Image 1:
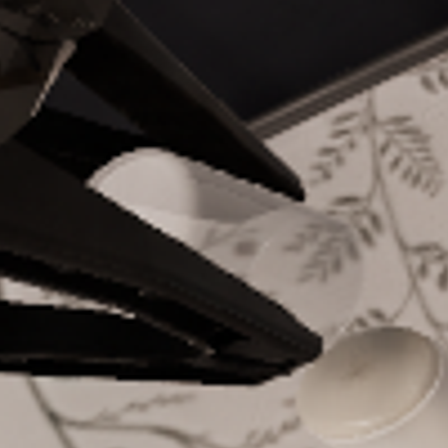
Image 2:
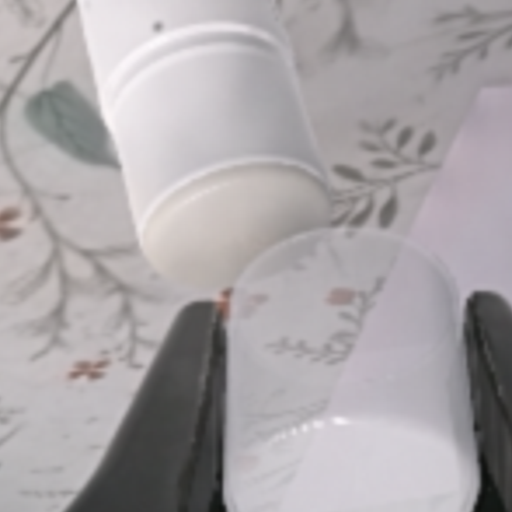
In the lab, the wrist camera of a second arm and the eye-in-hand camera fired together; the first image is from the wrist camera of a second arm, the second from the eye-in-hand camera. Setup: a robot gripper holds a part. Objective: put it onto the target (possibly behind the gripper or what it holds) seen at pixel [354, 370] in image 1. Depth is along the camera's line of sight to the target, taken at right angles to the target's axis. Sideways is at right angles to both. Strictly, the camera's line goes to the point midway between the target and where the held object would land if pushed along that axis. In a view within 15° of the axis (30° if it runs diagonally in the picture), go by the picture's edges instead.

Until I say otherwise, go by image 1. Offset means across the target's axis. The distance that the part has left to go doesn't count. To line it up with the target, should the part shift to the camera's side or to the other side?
the camera's side

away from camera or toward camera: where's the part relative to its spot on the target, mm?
away from camera, 7.0 mm

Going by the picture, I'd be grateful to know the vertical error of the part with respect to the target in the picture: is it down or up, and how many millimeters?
Up, 5.4 mm

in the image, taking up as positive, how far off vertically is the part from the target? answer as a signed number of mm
+5.4 mm

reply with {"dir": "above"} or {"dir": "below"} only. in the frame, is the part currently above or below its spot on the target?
{"dir": "above"}

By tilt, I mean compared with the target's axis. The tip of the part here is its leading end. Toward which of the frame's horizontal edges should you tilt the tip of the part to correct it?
Toward the bottom edge
